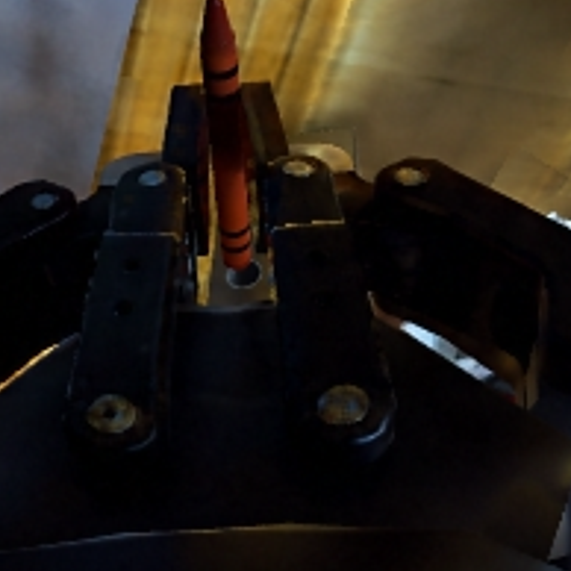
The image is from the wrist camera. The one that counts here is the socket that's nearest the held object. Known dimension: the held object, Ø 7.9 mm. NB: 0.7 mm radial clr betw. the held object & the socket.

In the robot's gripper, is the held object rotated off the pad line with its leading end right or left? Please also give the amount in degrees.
0°

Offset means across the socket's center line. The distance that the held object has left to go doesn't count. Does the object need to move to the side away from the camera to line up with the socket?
Yes

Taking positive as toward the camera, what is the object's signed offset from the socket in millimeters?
+2 mm

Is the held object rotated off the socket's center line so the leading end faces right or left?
left

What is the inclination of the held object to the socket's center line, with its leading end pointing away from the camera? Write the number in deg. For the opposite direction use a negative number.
3

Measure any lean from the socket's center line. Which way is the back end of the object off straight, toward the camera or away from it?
Toward the camera, by 3°.

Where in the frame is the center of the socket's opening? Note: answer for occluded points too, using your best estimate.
(244, 273)

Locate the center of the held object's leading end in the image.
(236, 260)

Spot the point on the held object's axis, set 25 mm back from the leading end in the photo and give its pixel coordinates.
(231, 199)

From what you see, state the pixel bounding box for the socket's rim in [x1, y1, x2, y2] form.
[227, 261, 260, 287]

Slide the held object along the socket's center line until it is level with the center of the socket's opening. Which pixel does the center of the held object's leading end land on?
(243, 279)
